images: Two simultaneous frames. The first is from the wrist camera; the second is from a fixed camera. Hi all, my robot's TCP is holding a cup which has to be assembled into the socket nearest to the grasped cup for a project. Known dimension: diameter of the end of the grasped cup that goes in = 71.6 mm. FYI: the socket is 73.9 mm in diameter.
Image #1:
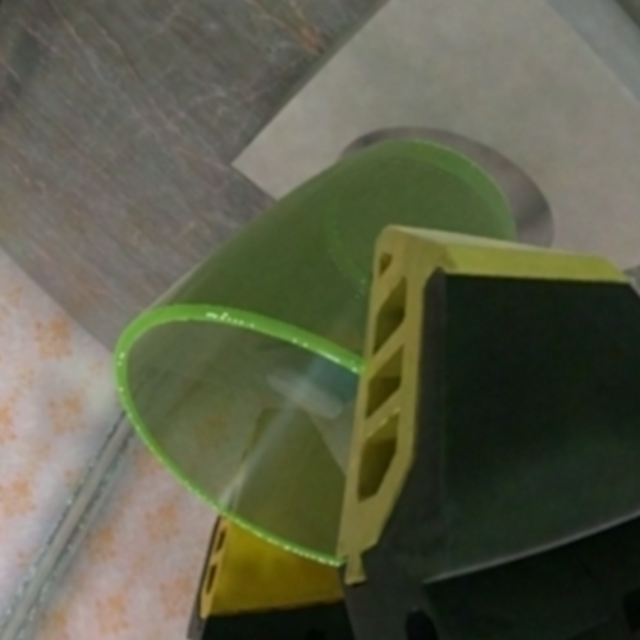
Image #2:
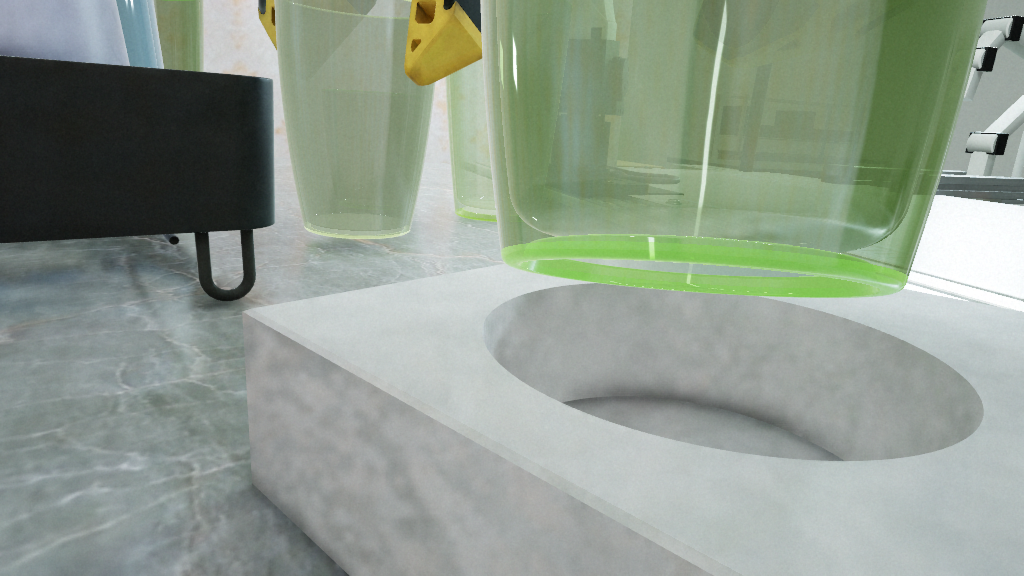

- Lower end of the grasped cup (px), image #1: (417, 229)
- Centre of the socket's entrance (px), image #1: (438, 215)
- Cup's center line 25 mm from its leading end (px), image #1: (391, 277)
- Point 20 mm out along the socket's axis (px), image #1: (419, 265)
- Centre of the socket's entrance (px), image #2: (706, 340)
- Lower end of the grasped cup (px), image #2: (685, 281)
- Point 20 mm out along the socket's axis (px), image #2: (725, 220)
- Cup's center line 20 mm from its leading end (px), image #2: (695, 162)
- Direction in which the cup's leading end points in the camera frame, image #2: [-0.09, 1.00, -0.04]
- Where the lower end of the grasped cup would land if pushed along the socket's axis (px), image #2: (678, 333)
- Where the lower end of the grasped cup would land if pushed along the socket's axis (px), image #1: (426, 207)
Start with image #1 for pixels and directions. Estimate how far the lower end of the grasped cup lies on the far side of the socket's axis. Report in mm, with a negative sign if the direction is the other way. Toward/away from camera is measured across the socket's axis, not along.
-1.5
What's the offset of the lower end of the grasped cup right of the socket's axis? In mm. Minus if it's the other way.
-4.5
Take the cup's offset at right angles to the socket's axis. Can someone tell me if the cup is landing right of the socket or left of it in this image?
It's landing left of it.
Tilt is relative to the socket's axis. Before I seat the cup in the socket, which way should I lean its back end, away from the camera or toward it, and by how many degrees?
Away from the camera, by 17 degrees.
